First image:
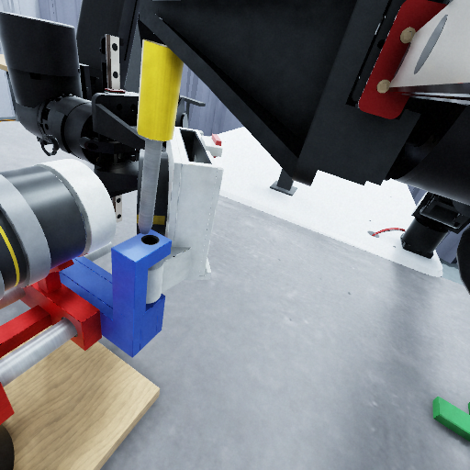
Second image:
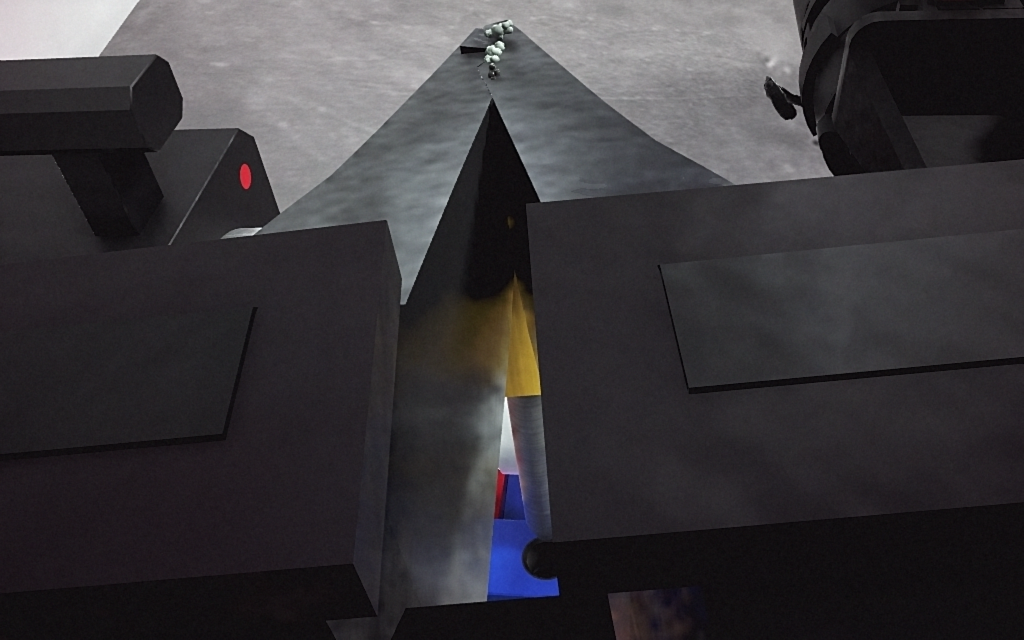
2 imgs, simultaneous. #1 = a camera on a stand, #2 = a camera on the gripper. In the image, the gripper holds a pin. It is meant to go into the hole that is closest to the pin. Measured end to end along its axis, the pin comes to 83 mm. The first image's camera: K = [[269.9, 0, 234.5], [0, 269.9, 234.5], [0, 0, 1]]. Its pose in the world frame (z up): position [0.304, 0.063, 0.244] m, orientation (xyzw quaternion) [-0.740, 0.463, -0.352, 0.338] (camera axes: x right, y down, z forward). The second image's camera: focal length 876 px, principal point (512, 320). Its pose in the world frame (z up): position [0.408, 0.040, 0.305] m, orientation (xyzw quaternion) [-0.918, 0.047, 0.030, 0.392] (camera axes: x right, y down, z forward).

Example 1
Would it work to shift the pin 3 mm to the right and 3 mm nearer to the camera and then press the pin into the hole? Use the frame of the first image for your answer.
Not yet. Tilt the pin's top 3° to the left and 2° further from the camera, pivoting on its bottom. Then make that move, and guide it straight in.
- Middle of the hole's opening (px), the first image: (150, 239)
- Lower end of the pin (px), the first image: (144, 232)
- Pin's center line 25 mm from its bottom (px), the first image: (148, 190)
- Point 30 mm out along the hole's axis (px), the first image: (153, 187)
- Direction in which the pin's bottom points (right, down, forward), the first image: [-0.27, 0.80, 0.53]
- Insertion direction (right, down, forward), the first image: [-0.21, 0.83, 0.52]
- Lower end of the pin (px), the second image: (546, 531)
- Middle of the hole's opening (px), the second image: (546, 557)
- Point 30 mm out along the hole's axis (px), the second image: (534, 460)
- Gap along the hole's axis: 3 mm
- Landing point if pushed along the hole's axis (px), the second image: (546, 538)
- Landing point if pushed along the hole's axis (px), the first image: (144, 236)
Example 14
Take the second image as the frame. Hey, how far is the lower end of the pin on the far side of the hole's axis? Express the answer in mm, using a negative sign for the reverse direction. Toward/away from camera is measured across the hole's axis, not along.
4
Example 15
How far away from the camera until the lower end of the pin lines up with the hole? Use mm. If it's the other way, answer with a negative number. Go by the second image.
-4
